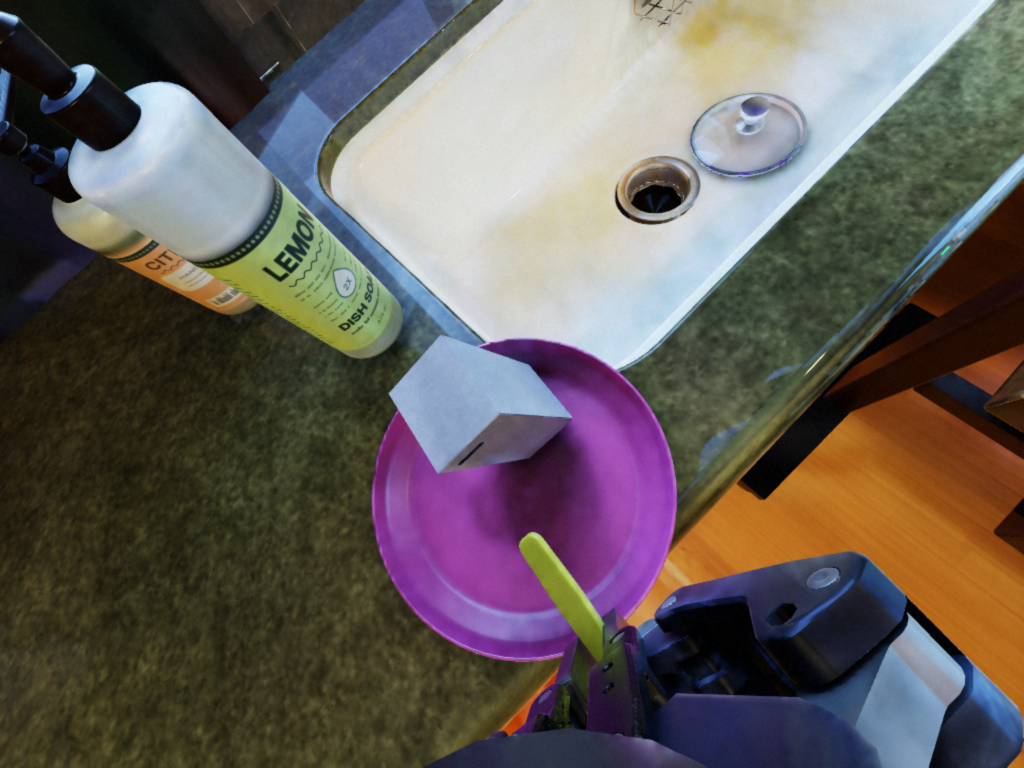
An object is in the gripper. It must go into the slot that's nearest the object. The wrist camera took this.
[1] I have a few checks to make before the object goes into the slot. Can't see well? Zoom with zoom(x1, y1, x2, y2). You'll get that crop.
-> zoom(370, 370, 670, 670)
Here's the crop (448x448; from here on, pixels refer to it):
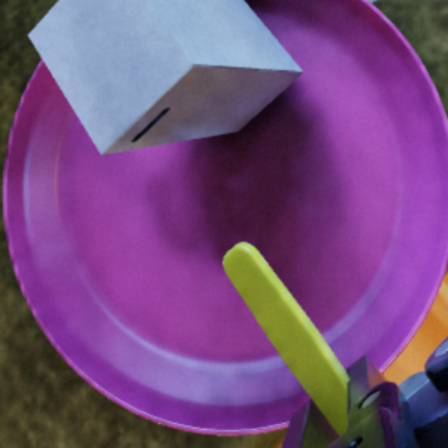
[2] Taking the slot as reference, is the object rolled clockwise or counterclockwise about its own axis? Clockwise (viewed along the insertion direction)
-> Counterclockwise
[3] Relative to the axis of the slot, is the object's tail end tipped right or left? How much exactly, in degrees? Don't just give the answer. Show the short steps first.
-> Leading end at [231, 248]
30 mm back along its center line: [303, 350]
If it were straight, that would be at [301, 353]
The difference has a component of 2.5 px right
At about 4.05 px/mm, that's 2.5 / 4.05 = 0.6 mm
Its tail end leans asin(0.6 / 30) = 1° that way, so its leading end points left
Final answer: Right, 1 degree
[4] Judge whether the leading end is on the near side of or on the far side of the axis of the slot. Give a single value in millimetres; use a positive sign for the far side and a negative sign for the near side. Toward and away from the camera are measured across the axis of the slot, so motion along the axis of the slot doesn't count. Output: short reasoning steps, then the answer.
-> Leading end at [231, 248], slot at [150, 125]
Gap along the axis ≈ 42.3 mm
Pushed straight in, it lands at [148, 123]
Its miss has a component of 2.1 px to the near side
Scale that way ≈ 1.0 px/mm
Offset = 2.1 / 1.0 = 2.1 mm
Final answer: -2.1
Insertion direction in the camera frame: [-0.57, -0.73, 0.38]
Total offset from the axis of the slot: 2.1 mm
